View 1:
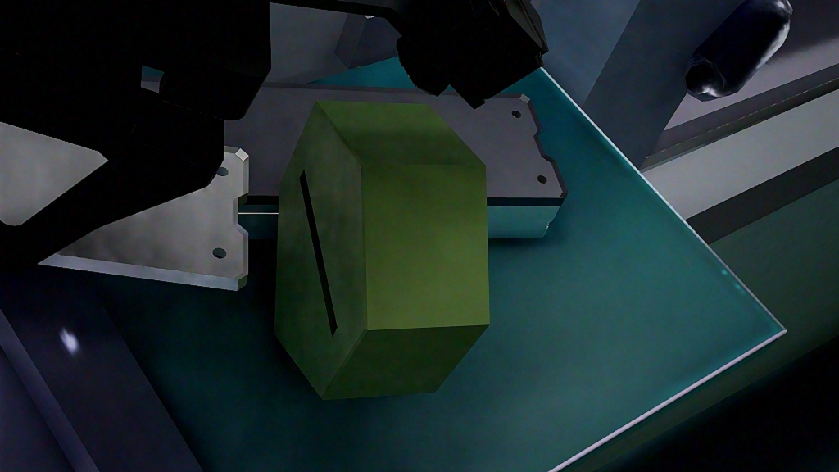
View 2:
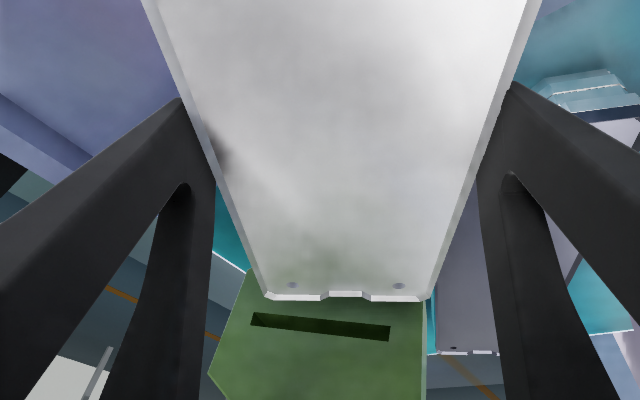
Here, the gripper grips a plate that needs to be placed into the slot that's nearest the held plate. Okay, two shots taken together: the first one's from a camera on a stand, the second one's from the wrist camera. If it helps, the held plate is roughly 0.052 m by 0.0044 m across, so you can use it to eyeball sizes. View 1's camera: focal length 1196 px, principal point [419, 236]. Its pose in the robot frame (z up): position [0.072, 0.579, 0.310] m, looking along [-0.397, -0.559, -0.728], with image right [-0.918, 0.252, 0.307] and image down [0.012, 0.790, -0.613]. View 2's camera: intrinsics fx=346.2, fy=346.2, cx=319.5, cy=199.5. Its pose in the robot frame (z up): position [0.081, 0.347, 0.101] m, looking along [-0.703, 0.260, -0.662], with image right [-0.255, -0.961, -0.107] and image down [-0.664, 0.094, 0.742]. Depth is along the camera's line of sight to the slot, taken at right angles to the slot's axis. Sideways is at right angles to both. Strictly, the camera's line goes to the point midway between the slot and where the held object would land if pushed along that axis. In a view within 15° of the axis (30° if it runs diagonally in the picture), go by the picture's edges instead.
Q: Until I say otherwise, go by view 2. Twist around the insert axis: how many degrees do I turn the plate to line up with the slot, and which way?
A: 10°, clockwise

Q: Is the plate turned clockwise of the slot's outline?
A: No.

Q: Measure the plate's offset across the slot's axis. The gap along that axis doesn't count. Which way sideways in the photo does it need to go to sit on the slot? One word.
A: left

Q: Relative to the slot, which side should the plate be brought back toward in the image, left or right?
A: Left

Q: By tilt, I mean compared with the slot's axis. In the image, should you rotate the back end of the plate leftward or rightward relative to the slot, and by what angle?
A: Leftward, 9°

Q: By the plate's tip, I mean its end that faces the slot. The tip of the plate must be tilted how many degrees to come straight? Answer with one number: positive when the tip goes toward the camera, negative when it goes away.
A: +6°
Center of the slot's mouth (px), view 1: [317, 249]
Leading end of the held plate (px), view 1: [247, 217]
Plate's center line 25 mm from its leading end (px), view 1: [159, 203]
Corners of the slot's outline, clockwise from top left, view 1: [303, 167], [337, 328], [332, 337], [299, 177]
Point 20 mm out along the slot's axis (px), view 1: [248, 251]
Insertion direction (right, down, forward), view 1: [0.92, -0.01, 0.40]
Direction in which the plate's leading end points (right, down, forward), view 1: [0.95, 0.15, 0.29]
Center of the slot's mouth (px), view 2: [315, 325]
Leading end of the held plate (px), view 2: [345, 294]
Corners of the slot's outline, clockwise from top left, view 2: [253, 311], [390, 326], [389, 341], [249, 325]
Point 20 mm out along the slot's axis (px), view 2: [299, 300]
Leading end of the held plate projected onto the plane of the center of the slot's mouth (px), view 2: [355, 317]
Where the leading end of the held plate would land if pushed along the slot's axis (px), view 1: [305, 217]

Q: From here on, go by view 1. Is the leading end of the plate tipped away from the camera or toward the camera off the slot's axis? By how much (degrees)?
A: Toward, 6°

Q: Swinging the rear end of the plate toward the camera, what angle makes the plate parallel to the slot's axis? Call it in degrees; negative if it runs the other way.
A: 6
